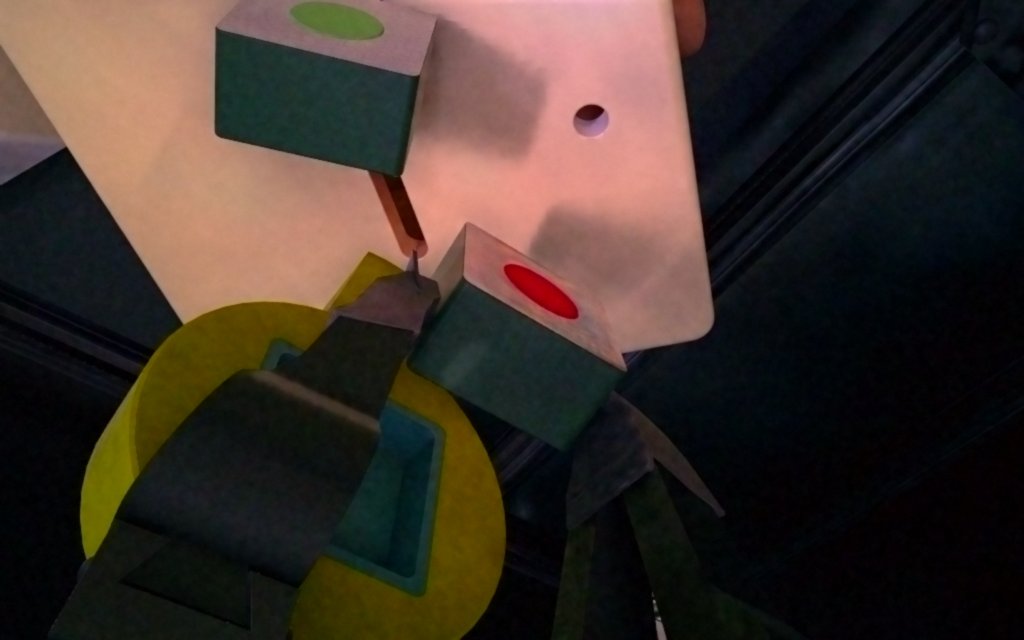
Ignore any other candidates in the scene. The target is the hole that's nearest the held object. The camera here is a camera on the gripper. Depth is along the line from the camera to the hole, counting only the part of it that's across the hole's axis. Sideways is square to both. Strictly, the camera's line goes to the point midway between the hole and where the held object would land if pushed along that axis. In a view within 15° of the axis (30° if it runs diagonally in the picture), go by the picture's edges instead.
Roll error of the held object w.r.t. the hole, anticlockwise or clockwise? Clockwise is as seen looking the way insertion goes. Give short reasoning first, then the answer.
Across its leading end, its midline runs from [411, 329] to [557, 409]
Matched to the hole, that would run from [410, 332] to [557, 405]
So it's rolled about 5° clockwise
Answer: clockwise

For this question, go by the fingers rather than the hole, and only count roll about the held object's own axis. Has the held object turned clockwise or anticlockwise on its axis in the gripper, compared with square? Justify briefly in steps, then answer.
Across its leading end, its midline runs from [411, 329] to [557, 409]
Square in the fingers, that would run from [411, 330] to [557, 407]
So it's rolled about 2° clockwise
Answer: clockwise

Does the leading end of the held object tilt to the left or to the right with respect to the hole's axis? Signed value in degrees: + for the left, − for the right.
-10

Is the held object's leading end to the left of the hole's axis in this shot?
no

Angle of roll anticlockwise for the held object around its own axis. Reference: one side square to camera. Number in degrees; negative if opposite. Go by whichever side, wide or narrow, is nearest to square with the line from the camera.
16

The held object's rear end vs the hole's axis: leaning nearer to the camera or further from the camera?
further

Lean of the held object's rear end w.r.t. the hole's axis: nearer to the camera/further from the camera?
further

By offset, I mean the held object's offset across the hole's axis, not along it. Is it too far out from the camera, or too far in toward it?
Too far out from the camera, 24.6 mm.

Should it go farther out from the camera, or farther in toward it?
Farther in toward the camera, 24.6 mm.

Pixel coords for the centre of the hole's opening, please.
[344, 459]

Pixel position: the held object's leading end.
[486, 370]

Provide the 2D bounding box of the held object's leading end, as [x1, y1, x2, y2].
[403, 295, 566, 456]

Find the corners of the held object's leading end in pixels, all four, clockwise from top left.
[417, 295], [551, 370], [566, 456], [403, 369]

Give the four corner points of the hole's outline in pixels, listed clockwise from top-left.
[283, 349], [435, 432], [413, 581], [223, 494]

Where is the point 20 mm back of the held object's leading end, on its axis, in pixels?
[538, 296]

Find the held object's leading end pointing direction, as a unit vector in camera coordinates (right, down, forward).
[-0.54, 0.78, 0.32]

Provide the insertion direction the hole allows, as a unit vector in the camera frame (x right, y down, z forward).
[-0.61, 0.62, 0.50]

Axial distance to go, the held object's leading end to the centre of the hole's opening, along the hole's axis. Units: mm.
22.8 mm

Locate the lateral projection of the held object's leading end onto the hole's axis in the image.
[406, 394]

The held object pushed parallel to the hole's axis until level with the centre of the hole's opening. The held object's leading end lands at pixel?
[426, 428]
